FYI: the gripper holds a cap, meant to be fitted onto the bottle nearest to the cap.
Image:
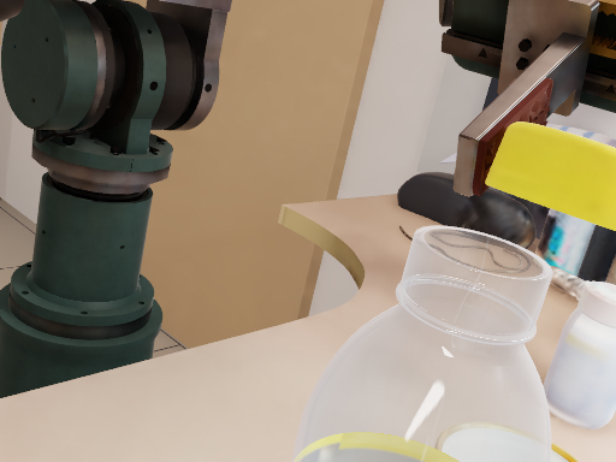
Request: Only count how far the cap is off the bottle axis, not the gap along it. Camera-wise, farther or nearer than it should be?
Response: Nearer
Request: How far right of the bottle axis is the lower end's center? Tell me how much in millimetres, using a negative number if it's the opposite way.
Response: +16
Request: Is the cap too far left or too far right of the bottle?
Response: right
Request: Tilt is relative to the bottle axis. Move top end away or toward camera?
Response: toward
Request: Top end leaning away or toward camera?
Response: away
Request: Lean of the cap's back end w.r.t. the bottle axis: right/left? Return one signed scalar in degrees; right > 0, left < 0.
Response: +3.2
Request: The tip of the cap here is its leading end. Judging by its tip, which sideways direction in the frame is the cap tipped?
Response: Left
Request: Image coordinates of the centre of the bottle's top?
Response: [482, 251]
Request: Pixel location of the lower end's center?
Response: [562, 211]
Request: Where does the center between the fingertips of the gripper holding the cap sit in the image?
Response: [560, 199]
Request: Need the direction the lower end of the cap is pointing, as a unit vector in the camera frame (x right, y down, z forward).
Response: [-0.33, 0.93, 0.15]
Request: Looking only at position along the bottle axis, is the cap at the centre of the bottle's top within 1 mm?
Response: no
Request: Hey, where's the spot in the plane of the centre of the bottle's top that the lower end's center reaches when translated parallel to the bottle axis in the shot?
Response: [541, 274]
